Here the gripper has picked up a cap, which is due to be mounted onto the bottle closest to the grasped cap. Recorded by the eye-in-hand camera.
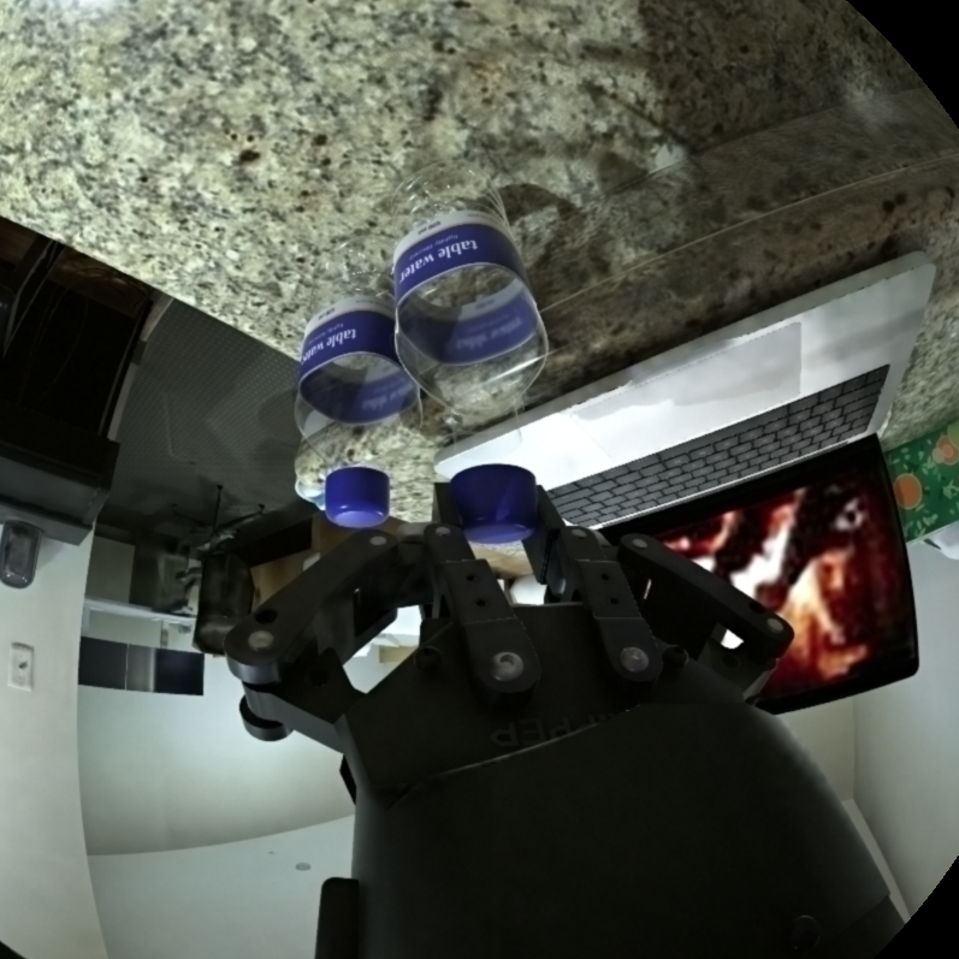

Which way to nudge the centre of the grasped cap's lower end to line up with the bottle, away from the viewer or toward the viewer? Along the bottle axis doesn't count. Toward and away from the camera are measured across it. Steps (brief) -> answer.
Leading end at (493, 482), bottle at (488, 444)
Gap along the axis ≈ 14.2 mm
Pushed straight on, it lands at (488, 447)
Its miss has a component of 2.6 px away from the viewer
Scale that way ≈ 1.25 px/mm
Offset = 2.6 / 1.25 = 2.1 mm
So: toward
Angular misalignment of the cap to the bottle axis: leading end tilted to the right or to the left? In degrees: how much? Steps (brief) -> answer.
Leading end at (493, 482)
20 mm back along its center line: (495, 534)
If it were straight, that would be at (499, 534)
The difference has a component of 4.1 px to the left
At about 2.88 px/mm, that's 4.1 / 2.88 = 1.4 mm
Its rear end leans asin(1.4 / 20) = 4° that way, so its leading end points to the right
So: 4 deg right
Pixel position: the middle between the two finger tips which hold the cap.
(486, 506)
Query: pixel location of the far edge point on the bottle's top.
(490, 459)
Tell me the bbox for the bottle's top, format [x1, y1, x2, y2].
[454, 427, 521, 460]
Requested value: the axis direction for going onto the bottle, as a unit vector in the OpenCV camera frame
[-0.04, -0.92, 0.39]
